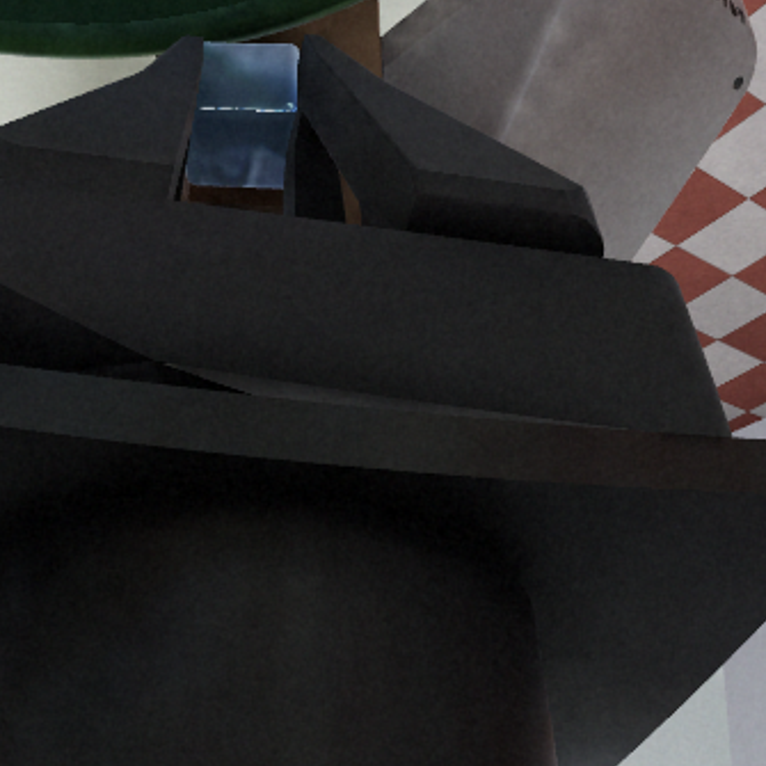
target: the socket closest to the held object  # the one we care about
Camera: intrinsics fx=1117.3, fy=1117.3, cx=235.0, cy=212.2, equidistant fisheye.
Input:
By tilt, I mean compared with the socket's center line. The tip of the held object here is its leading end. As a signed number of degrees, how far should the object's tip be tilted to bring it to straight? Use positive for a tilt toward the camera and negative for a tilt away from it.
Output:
-4.8°
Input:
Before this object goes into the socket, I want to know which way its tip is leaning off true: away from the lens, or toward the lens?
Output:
Toward the lens
